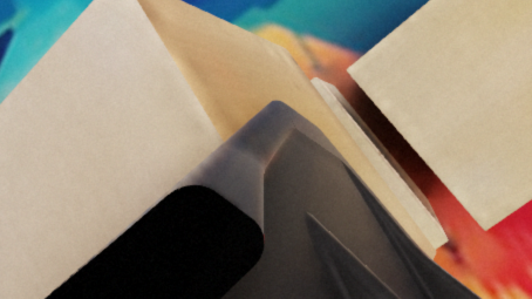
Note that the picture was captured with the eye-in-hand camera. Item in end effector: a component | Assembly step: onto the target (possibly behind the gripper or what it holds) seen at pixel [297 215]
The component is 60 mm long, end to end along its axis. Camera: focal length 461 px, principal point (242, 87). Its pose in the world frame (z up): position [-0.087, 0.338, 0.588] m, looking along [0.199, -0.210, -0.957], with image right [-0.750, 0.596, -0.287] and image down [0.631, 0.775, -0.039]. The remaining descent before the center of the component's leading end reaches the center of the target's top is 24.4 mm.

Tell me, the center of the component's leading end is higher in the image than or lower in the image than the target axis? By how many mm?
higher, 6.7 mm
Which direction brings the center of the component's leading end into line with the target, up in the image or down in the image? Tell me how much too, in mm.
down, 6.7 mm
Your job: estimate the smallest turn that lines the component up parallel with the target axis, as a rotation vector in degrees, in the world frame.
[-10, -7, 0]
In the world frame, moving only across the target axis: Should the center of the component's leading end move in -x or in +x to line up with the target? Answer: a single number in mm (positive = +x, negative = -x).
0.5
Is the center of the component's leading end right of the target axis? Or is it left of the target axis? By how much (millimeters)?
left, 4.6 mm
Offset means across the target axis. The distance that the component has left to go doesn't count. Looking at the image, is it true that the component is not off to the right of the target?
Yes
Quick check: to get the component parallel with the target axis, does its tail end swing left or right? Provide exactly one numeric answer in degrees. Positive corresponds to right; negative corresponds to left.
12
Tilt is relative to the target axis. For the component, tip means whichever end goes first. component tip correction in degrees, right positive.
-12
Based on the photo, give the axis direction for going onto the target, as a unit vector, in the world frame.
[0.00, 0.00, -1.00]
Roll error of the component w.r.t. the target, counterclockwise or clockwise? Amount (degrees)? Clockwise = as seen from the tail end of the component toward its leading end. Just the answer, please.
clockwise, 1°
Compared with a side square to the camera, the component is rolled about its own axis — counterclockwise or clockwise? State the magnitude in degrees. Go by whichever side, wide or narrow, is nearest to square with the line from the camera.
counterclockwise, 18°
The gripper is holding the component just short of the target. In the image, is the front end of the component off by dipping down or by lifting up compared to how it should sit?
down
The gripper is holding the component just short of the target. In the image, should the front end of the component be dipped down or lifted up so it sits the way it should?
up
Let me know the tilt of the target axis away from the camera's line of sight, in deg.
16°
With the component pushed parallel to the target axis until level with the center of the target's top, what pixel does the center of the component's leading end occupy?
(281, 191)
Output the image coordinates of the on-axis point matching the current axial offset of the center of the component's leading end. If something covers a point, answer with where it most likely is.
(280, 238)
